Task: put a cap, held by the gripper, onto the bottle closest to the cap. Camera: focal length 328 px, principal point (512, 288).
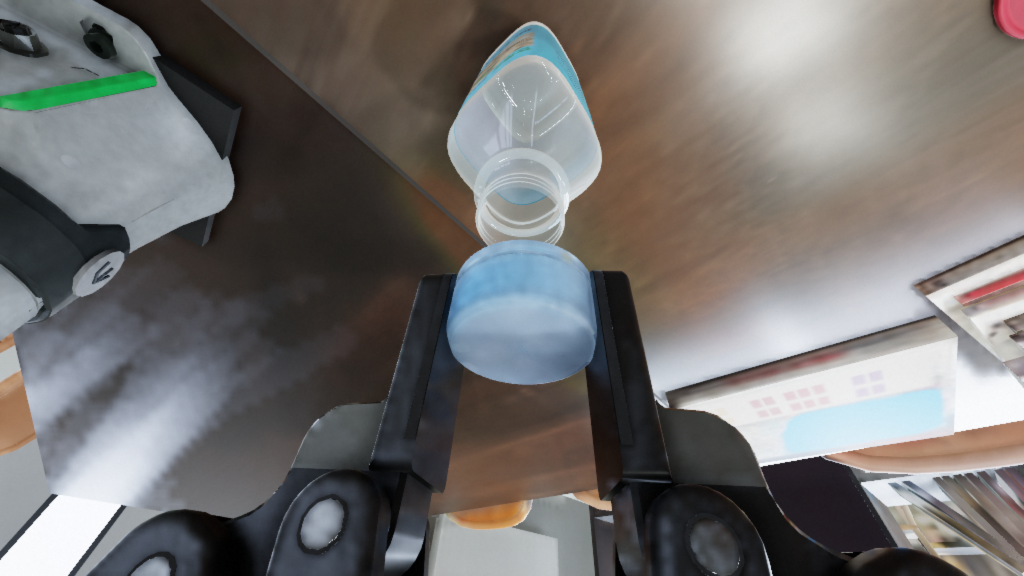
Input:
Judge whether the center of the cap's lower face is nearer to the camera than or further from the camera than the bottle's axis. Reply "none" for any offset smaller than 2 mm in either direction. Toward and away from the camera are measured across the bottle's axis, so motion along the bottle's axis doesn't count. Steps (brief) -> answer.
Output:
Leading end at (524, 291), bottle at (519, 225)
Gap along the axis ≈ 30.3 mm
Pushed straight on, it lands at (527, 217)
Its miss has a component of 7.5 px nearer to the camera
Scale that way ≈ 2.85 px/mm
Offset = 7.5 / 2.85 = 2.6 mm
=> Nearer
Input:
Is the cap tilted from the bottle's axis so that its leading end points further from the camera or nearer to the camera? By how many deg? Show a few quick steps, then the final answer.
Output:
If it were straight, the cap would be seen about 46° from end-on
It's seen about 47° from end-on
Its back end leans 47 - 46 = 1° further from the camera, so its leading end points nearer to the camera
=> 1° nearer
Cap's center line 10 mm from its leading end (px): (522, 327)
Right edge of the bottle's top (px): (564, 227)
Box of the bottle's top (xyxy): [475, 183, 564, 259]
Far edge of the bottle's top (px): (518, 259)
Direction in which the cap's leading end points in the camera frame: [0.06, -0.72, 0.69]
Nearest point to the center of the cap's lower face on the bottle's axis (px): (514, 299)
